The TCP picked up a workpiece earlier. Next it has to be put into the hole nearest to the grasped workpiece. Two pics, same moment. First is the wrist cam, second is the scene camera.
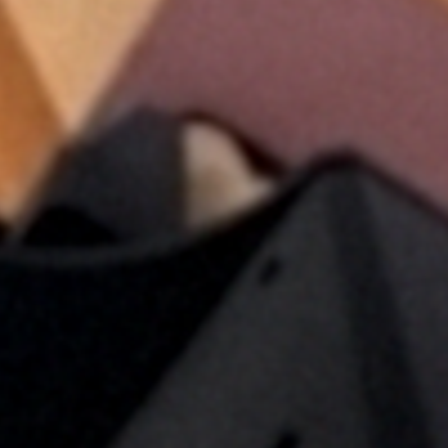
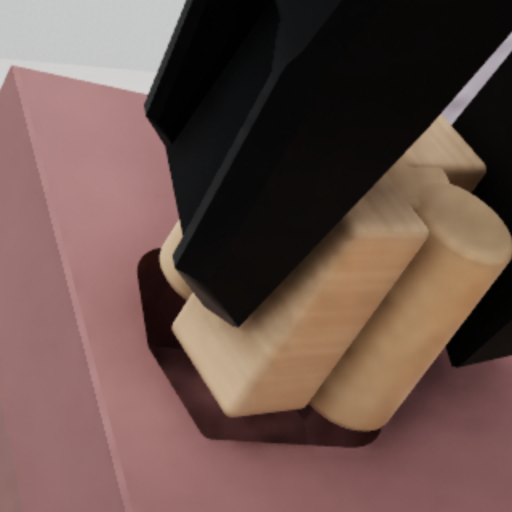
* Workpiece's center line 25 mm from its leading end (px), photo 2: (393, 170)
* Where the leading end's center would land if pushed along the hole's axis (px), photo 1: (206, 238)
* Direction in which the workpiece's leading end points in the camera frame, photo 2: [-0.52, 0.74, 0.43]
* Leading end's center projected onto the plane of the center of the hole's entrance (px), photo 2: (270, 349)
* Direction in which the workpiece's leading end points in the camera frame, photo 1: [-0.03, -0.12, 0.99]
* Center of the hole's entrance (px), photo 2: (265, 346)
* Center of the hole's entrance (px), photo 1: (204, 234)
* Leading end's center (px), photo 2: (277, 337)
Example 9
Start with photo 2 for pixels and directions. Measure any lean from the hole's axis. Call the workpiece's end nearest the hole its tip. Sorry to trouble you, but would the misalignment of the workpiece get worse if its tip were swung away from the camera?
No
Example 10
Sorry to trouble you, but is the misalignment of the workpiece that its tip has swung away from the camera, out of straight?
No
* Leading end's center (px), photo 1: (206, 242)
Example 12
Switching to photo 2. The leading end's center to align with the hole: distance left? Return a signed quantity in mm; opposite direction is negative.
0.6
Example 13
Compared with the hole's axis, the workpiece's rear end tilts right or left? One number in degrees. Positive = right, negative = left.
2
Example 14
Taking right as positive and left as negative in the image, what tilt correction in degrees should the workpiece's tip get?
2°
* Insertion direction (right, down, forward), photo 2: [-0.48, 0.74, 0.46]
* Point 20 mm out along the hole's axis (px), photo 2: (348, 215)
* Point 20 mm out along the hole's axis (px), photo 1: (209, 274)
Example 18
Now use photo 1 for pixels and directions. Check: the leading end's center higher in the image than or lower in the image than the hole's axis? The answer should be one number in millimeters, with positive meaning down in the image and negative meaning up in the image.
0.6
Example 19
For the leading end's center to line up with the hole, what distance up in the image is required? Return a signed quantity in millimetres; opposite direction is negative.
0.6
